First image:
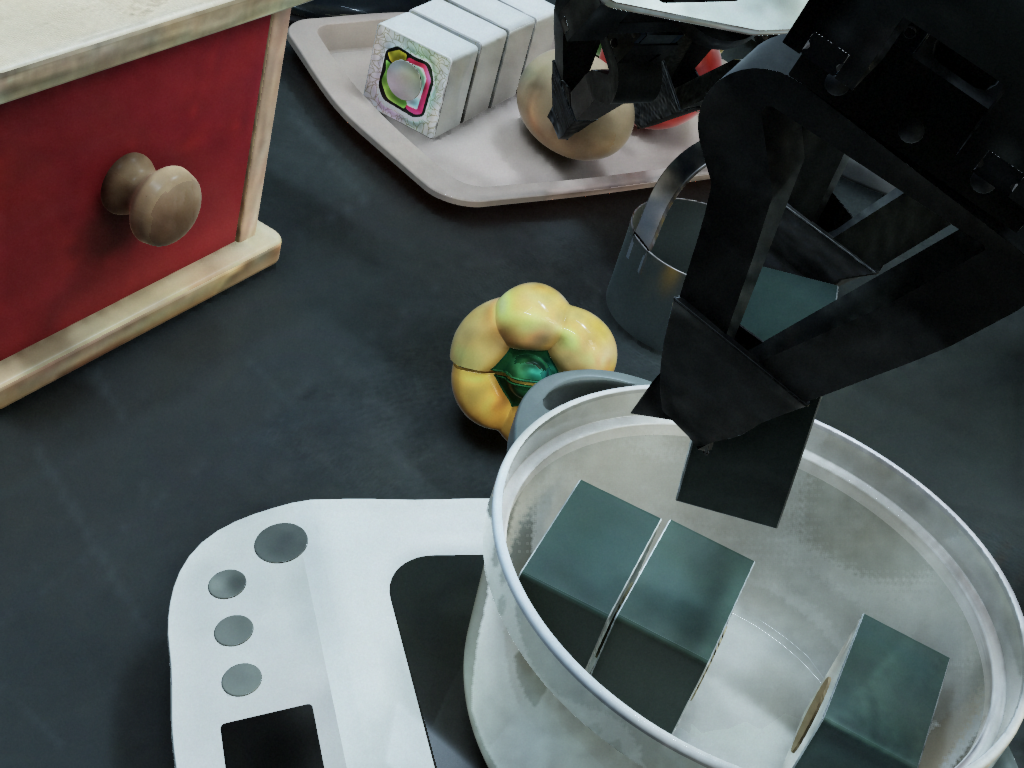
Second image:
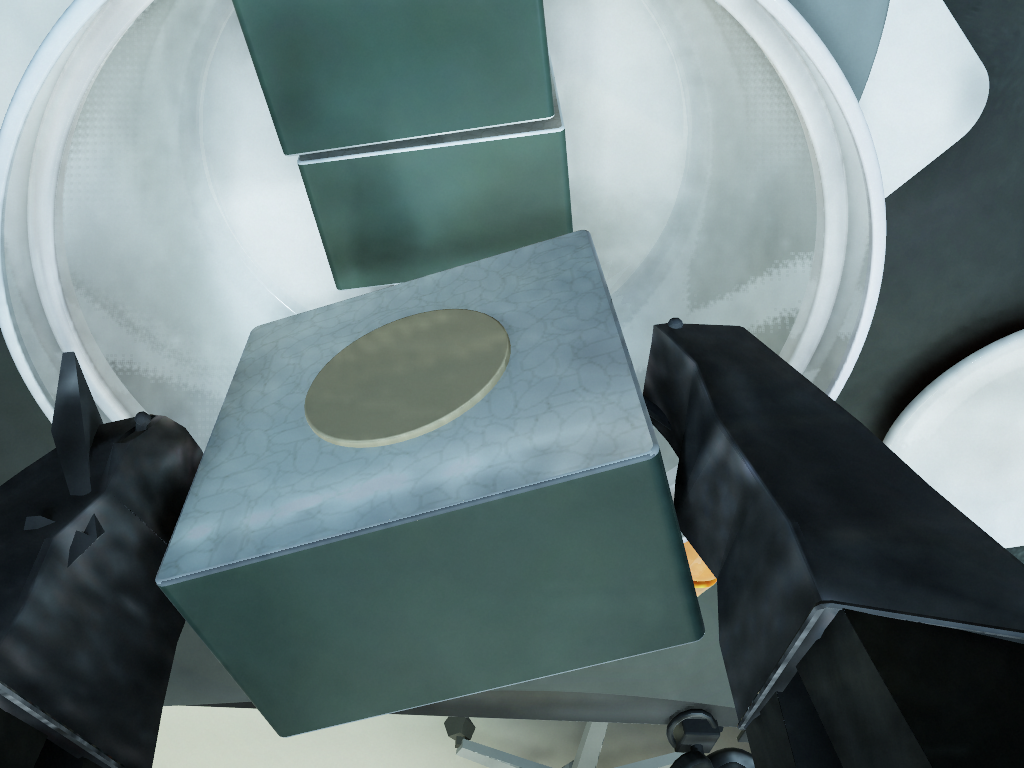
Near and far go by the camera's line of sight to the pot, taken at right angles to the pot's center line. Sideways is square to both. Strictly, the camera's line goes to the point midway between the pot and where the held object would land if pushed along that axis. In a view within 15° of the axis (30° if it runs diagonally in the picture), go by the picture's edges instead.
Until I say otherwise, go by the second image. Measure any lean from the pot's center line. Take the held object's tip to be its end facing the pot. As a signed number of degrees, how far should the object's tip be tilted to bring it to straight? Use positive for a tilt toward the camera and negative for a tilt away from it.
+6°

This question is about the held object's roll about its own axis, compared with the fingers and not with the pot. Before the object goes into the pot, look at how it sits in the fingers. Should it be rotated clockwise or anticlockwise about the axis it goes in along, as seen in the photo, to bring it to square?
It should be rotated clockwise.

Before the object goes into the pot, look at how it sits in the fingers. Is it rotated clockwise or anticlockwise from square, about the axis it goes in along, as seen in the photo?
It's rotated anticlockwise from square.

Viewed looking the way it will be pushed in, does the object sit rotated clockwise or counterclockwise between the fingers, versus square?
counterclockwise

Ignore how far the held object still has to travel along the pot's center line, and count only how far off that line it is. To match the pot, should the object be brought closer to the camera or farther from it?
Farther

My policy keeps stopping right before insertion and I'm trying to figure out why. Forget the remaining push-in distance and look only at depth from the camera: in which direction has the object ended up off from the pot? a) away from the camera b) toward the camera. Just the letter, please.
b

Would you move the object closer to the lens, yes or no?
No
